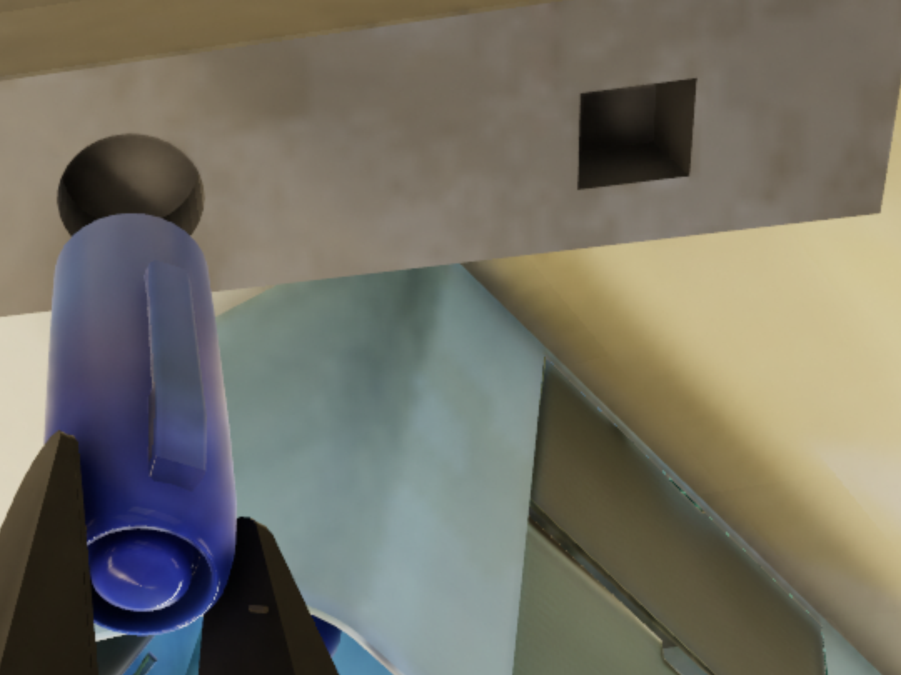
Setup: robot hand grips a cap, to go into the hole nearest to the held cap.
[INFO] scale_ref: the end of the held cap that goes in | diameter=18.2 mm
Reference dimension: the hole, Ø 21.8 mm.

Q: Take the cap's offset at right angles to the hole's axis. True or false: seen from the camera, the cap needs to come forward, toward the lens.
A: False

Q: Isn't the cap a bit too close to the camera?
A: Yes
